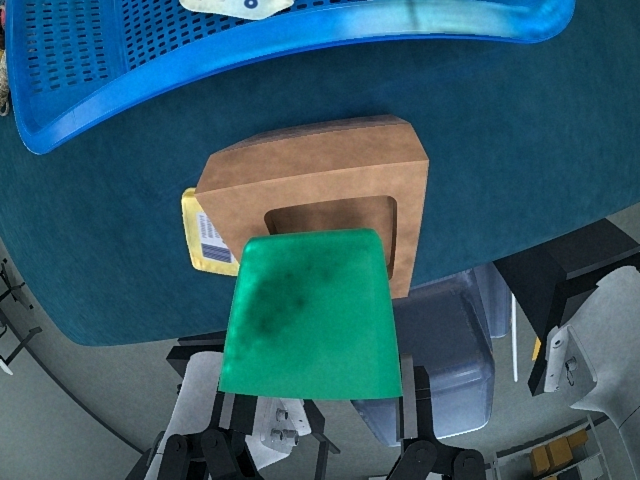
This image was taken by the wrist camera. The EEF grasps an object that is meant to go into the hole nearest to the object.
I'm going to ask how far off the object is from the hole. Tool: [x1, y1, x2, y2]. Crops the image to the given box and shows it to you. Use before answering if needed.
[150, 180, 440, 470]
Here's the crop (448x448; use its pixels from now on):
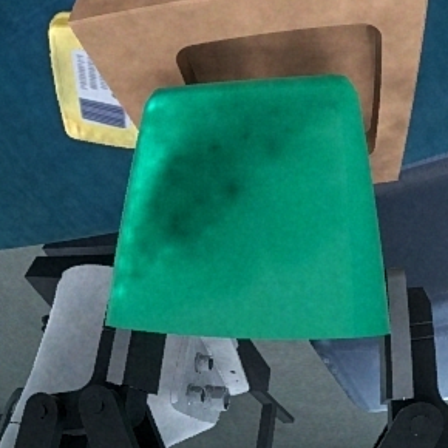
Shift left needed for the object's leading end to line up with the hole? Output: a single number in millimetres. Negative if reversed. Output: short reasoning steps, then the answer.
Leading end at (266, 130), hole at (290, 112)
Gap along the axis ≈ 6.7 mm
Pushed straight in, it lands at (265, 114)
Its miss has a component of 24.4 px left
Scale that way ≈ 2.93 px/mm
Offset = 24.4 / 2.93 = 8.3 mm
Final answer: -8.3
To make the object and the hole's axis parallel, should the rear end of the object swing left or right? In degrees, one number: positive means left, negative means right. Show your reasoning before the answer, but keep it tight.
Leading end at (266, 130)
50 mm back along its center line: (264, 282)
If it were straight, that would be at (269, 278)
The difference has a component of 6.5 px left
At about 3.48 px/mm, that's 6.5 / 3.48 = 1.9 mm
Its rear end leans asin(1.9 / 50) = 2° that way, so its leading end points right
Final answer: -2
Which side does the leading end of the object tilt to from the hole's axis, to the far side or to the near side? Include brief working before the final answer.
If it were straight, the object would be seen about 57° from end-on
It's seen about 66° from end-on
Its rear end leans 66 - 57 = 9° to the far side, so its leading end points to the near side
Final answer: near side
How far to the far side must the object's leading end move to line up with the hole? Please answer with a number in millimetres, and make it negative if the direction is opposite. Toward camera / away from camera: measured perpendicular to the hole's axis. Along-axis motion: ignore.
-0.2
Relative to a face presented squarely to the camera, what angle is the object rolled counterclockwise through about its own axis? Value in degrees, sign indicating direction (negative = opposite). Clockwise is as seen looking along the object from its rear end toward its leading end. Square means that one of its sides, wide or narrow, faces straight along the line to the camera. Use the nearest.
10
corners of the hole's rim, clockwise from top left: (167, 47), (384, 19), (375, 157), (228, 172)
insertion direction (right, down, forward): [-0.01, -0.79, 0.62]
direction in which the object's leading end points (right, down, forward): [0.01, -0.87, 0.49]
